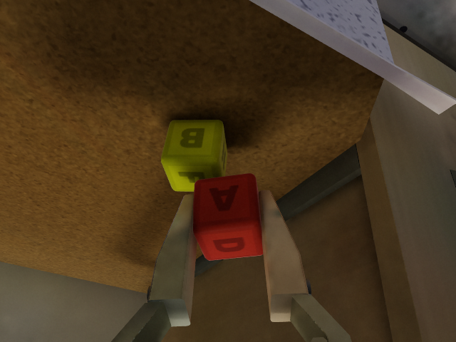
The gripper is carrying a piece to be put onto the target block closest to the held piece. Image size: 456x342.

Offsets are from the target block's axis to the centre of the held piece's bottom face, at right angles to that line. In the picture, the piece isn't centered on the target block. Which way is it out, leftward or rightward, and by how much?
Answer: Rightward, 22.3 mm
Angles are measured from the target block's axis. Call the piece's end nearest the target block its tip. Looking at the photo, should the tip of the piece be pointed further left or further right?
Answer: It should be pointed further right.
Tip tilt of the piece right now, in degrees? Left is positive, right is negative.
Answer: +5°
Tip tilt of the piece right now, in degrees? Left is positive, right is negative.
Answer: +5°
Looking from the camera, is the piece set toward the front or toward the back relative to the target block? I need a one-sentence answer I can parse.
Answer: It is set toward the front.
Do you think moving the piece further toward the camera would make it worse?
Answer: Yes
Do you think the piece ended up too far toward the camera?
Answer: Yes
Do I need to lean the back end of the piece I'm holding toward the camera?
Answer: No.
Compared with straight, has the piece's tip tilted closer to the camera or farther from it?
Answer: Farther from the camera.
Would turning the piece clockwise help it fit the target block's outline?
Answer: Yes.
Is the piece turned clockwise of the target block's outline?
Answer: No.
